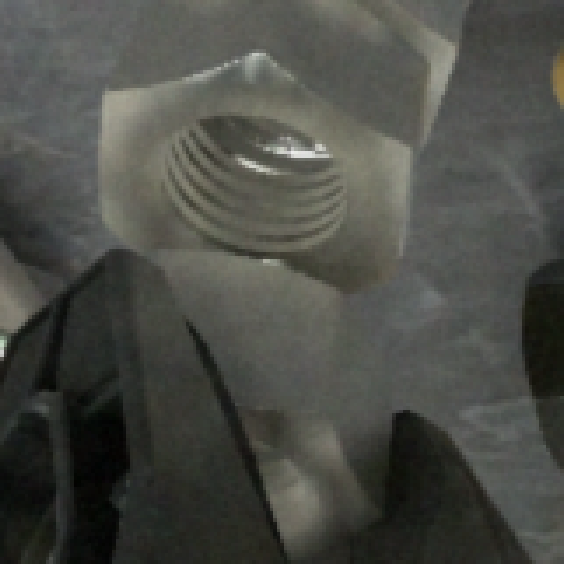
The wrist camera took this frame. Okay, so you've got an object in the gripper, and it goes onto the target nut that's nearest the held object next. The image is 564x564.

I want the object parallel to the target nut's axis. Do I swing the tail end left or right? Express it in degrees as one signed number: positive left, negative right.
5

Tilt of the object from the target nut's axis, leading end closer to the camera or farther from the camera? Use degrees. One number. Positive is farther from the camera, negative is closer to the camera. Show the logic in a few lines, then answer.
Leading end at (227, 339)
10 mm back along its center line: (207, 452)
If it were straight, that would be at (199, 438)
The difference has a component of 13.1 px farther from the camera
At about 8.71 px/mm, that's 13.1 / 8.71 = 1.5 mm
Its tail end leans asin(1.5 / 10) = 9° that way, so its leading end points closer to the camera
Answer: -9

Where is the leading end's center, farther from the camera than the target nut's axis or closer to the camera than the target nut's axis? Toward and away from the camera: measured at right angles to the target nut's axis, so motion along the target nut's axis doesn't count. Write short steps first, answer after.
Leading end at (227, 339), target nut at (248, 200)
Gap along the axis ≈ 3.7 mm
Pushed straight on, it lands at (236, 305)
Its miss has a component of 103.8 px farther from the camera
Scale that way ≈ 9.09 px/mm
Offset = 103.8 / 9.09 = 11.4 mm
Answer: farther
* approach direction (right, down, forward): [0.26, -0.57, 0.78]
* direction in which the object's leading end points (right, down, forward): [0.19, -0.70, 0.69]
